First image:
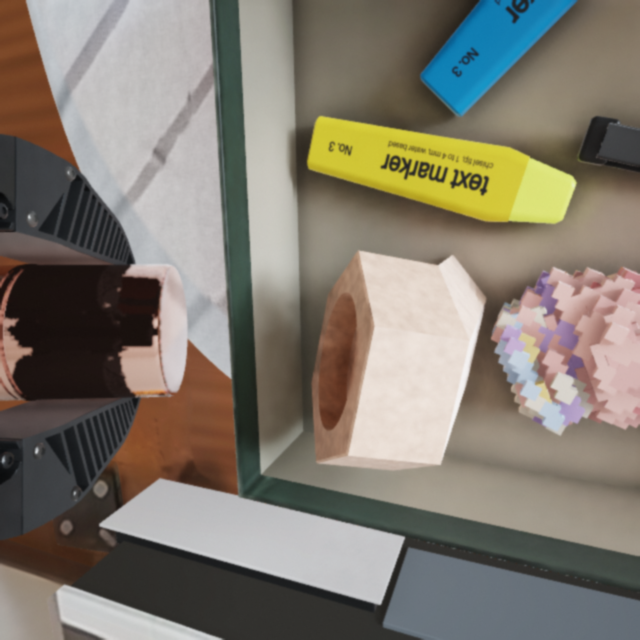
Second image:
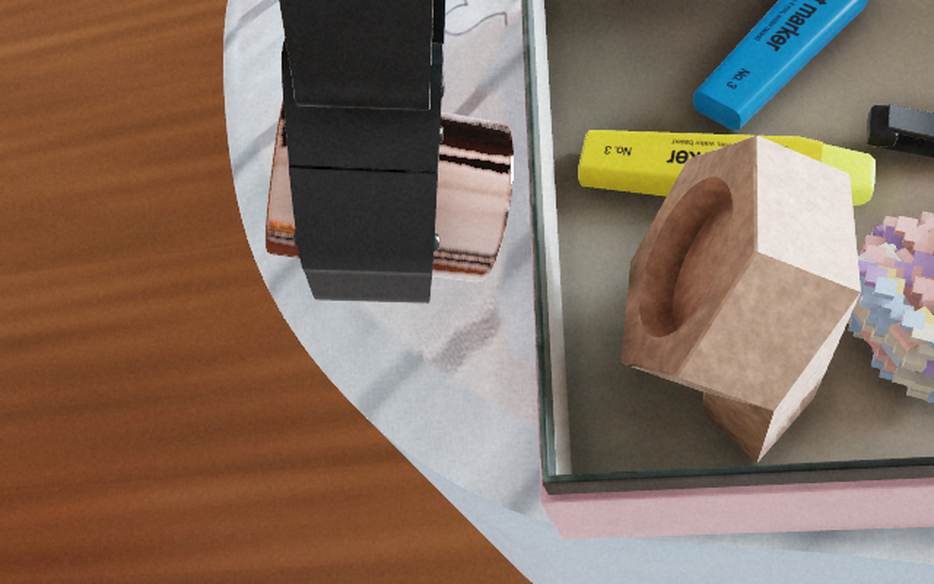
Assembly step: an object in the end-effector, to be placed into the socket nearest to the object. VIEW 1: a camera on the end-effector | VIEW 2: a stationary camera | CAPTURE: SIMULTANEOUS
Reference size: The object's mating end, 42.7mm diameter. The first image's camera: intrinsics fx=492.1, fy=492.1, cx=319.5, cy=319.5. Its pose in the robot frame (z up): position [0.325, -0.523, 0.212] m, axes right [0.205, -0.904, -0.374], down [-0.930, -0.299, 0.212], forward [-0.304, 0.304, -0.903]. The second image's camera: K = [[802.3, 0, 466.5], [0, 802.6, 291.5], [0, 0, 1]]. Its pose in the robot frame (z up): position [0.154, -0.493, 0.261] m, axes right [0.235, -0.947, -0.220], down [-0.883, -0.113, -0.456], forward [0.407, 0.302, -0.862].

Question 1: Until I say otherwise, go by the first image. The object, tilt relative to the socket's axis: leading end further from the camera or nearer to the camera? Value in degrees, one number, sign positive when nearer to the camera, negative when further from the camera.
+8
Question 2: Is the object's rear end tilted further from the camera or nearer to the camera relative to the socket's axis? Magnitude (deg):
Further, 8°
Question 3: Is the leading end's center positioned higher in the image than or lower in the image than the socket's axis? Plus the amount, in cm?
Higher, 0.3 cm
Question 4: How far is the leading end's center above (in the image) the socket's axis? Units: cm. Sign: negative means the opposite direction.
+0.3
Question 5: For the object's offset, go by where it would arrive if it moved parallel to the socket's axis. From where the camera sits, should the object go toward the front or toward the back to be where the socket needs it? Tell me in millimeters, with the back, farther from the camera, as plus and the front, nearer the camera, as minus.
-8 mm
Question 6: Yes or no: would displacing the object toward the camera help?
Yes
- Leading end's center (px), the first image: (175, 330)
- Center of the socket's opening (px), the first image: (335, 360)
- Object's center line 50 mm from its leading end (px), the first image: (16, 332)
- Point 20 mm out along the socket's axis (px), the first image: (276, 352)
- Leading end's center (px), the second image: (492, 204)
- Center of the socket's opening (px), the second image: (682, 257)
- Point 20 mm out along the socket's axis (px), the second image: (616, 231)
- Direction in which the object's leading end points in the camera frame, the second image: [0.97, 0.13, 0.20]
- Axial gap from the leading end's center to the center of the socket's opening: 5.3 cm
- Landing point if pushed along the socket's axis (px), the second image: (666, 269)
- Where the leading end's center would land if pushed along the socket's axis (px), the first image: (331, 352)
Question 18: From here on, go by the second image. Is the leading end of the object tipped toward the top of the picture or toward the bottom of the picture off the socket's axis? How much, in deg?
Up, 11°
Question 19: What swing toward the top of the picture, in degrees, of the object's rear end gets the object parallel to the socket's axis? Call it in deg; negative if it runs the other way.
+11
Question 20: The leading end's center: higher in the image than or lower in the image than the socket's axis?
Lower
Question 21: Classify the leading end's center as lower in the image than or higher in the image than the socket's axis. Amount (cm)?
Lower, 0.5 cm
